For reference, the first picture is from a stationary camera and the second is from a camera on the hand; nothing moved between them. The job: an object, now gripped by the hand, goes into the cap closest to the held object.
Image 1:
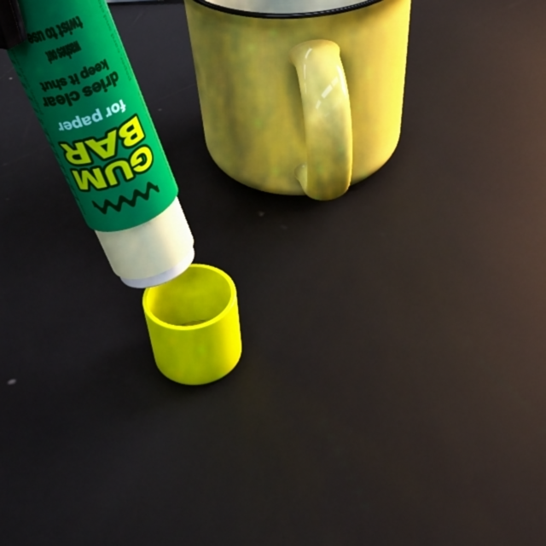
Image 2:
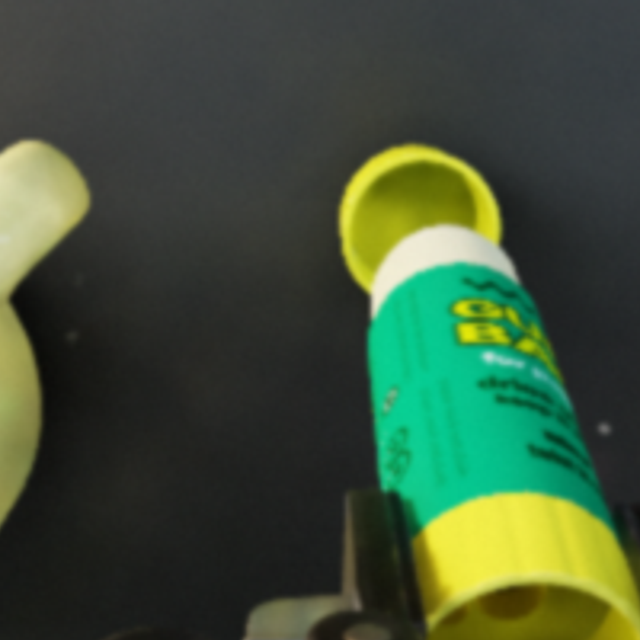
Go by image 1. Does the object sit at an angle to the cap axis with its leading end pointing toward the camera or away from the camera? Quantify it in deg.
toward, 10 degrees
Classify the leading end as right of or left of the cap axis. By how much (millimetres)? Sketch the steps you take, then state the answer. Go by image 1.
Leading end at (157, 265), cap at (189, 295)
Gap along the axis ≈ 11.8 mm
Pushed straight in, it lands at (162, 291)
Its miss has a component of 25.2 px left
Scale that way ≈ 3.07 px/mm
Offset = 25.2 / 3.07 = 8.2 mm
So: left, 8.2 mm
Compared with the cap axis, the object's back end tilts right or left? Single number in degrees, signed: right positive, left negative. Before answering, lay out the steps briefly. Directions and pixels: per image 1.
Leading end at (157, 265)
50 mm back along its center line: (99, 127)
If it were straight, that would be at (133, 134)
The difference has a component of 33.1 px left
At about 3.55 px/mm, that's 33.1 / 3.55 = 9.3 mm
Its back end leans asin(9.3 / 50) = 11° that way, so its leading end points right
So: -11
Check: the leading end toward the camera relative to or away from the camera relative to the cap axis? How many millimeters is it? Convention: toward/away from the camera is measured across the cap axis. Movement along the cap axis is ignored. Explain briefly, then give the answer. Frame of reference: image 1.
Leading end at (157, 265), cap at (189, 295)
Gap along the axis ≈ 11.8 mm
Pushed straight in, it lands at (162, 291)
Its miss has a component of 8.1 px away from the camera
Scale that way ≈ 2.1 px/mm
Offset = 8.1 / 2.1 = 3.9 mm
So: away, 3.9 mm
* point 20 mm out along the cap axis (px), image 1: (181, 249)
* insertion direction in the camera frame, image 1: [0.05, 0.73, 0.68]
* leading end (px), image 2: (442, 286)
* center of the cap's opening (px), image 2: (421, 233)
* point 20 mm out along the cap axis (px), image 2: (429, 246)
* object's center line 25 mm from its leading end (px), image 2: (455, 346)
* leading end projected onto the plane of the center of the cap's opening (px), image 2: (436, 277)
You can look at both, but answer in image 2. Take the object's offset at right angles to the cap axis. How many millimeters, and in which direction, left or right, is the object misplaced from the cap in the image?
3.3 mm, right
